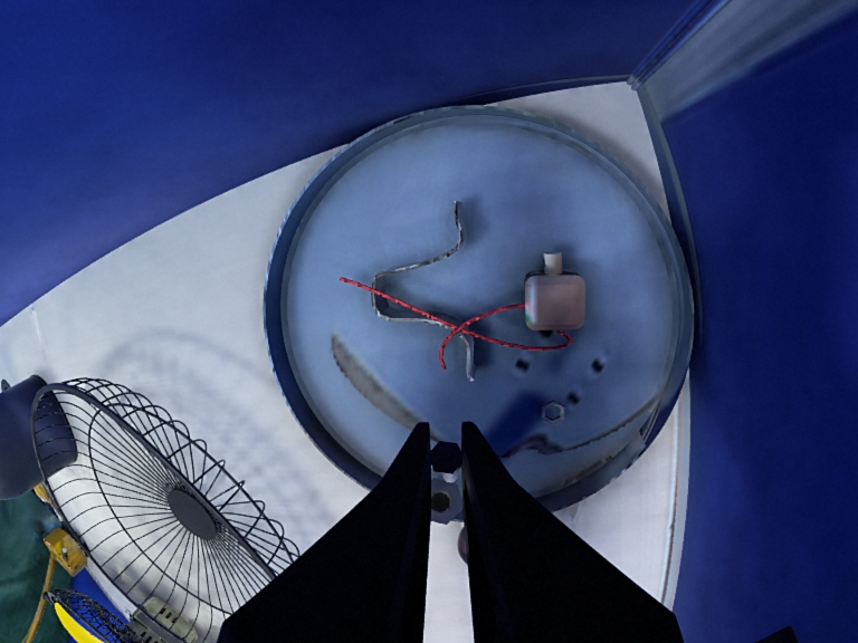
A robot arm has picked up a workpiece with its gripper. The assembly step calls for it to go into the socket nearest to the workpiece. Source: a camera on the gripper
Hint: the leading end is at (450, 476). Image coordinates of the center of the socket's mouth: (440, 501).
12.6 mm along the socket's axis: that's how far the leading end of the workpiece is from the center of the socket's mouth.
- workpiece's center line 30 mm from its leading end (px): (446, 458)
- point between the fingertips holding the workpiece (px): (445, 438)
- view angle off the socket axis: 1°
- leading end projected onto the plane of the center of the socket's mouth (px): (449, 479)

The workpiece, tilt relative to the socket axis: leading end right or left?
right

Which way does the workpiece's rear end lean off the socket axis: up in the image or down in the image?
up

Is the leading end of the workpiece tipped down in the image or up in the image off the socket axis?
down

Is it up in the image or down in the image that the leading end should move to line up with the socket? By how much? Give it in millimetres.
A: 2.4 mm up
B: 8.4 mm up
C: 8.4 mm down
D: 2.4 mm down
C

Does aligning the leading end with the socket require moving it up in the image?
no

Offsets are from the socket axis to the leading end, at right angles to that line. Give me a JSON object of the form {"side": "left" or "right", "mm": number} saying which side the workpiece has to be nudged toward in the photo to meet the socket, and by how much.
{"side": "left", "mm": 3.7}

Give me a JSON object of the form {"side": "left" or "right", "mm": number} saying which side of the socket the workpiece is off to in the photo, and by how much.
{"side": "right", "mm": 3.7}
